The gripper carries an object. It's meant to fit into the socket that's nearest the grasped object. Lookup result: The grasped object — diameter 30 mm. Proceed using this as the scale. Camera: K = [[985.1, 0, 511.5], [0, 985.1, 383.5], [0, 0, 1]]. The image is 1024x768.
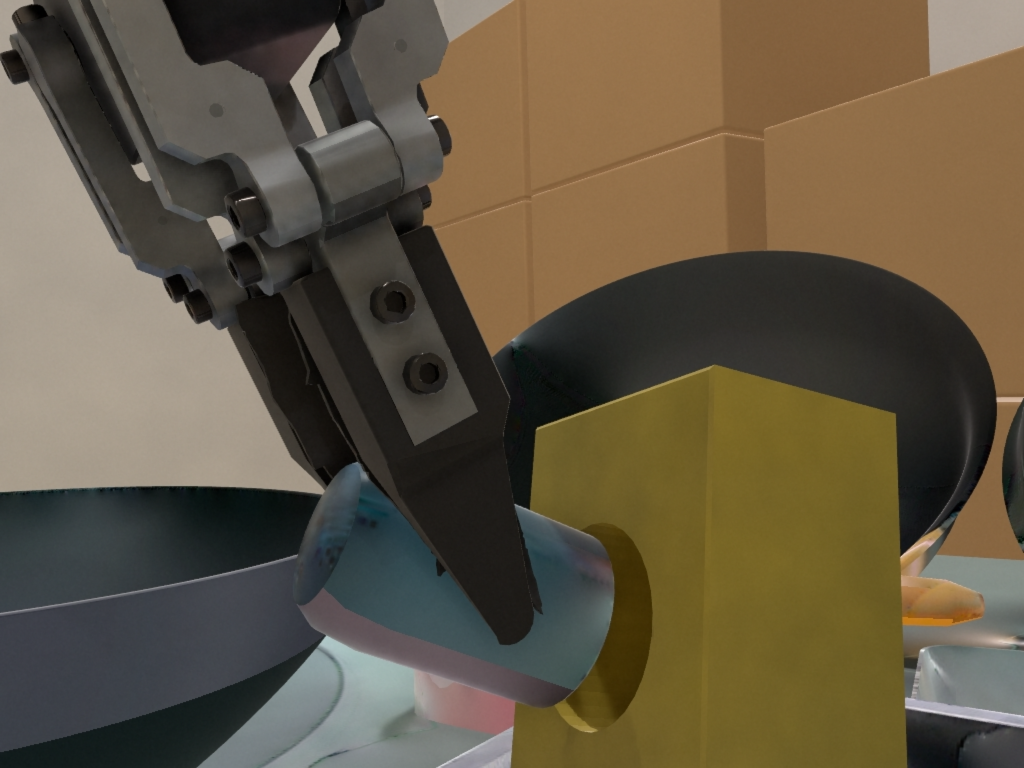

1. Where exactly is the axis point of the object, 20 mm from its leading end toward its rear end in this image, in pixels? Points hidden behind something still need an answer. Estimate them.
[462, 583]
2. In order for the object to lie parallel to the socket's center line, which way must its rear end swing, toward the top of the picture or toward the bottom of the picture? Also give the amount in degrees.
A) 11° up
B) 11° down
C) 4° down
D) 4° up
B
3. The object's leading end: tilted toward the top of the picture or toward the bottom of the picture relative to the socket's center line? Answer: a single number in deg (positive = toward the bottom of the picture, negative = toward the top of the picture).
11
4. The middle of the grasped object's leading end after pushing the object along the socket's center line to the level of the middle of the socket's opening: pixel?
[591, 623]
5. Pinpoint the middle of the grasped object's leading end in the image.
[562, 619]
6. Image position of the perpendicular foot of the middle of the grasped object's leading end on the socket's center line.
[562, 621]
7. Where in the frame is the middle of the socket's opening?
[591, 624]
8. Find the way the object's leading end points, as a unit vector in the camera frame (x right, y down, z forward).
[0.83, 0.39, 0.39]
